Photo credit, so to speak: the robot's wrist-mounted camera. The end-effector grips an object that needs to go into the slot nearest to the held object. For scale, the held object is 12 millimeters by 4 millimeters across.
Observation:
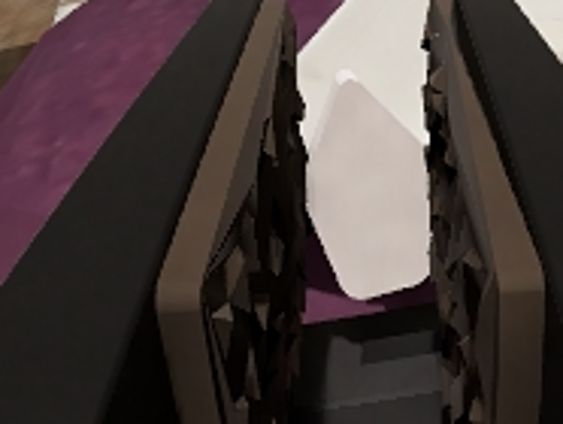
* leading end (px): (386, 284)
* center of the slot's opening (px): (430, 341)
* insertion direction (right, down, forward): [0.19, 0.98, 0.11]
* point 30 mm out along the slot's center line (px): (374, 43)
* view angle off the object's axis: 63°
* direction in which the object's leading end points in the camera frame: [0.16, 0.95, 0.26]
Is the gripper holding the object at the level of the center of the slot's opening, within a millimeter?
no
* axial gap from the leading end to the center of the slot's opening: 7 mm
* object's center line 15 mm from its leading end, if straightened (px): (356, 135)
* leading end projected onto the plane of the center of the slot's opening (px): (398, 348)
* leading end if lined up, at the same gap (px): (418, 277)
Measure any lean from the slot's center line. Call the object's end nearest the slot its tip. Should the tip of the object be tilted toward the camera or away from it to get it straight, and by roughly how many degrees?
Toward the camera, 9°
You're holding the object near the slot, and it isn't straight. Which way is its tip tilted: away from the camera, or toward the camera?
away
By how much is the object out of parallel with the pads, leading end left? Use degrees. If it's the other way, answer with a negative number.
-7
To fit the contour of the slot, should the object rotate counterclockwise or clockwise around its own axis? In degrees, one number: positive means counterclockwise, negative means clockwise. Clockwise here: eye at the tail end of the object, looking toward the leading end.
-9
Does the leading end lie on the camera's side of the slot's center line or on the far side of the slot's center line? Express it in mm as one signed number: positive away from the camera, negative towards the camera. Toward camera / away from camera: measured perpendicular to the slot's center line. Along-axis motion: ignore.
0
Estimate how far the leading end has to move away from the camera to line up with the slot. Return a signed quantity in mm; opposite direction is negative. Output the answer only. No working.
0
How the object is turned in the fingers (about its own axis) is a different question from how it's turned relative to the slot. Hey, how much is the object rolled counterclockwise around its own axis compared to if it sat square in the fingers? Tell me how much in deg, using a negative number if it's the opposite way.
9
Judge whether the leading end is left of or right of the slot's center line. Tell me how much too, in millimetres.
3 mm left
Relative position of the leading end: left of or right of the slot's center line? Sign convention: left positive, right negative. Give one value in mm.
3
